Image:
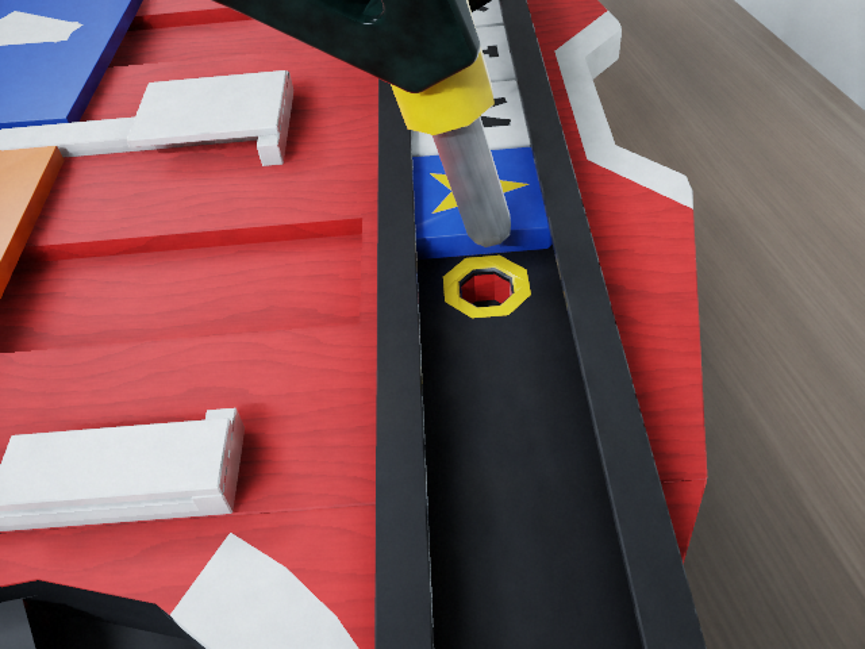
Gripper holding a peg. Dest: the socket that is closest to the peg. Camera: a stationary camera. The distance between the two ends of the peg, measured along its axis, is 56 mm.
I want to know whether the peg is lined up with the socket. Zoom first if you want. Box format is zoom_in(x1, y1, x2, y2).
zoom_in(370, 60, 680, 370)
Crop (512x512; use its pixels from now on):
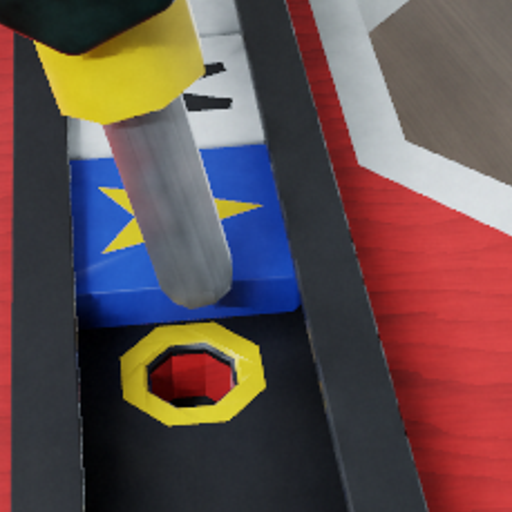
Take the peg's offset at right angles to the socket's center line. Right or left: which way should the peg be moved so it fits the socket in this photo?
left
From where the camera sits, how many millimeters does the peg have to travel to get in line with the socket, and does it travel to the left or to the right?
2 mm, to the left
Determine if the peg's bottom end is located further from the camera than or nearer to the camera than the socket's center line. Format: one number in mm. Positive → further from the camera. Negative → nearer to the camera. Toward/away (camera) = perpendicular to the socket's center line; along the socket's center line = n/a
4
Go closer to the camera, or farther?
Closer.
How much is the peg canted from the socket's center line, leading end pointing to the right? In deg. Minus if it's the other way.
14
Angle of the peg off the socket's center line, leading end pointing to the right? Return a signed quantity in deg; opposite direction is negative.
14
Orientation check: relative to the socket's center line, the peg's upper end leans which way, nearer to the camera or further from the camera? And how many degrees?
Further, 3°
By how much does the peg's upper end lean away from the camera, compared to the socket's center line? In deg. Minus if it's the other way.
3
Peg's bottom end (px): (202, 290)
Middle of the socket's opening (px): (191, 372)
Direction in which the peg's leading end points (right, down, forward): [0.30, 0.69, 0.66]
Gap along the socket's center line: 10 mm
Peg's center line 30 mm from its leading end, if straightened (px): (197, 79)
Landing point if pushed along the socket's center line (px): (203, 348)
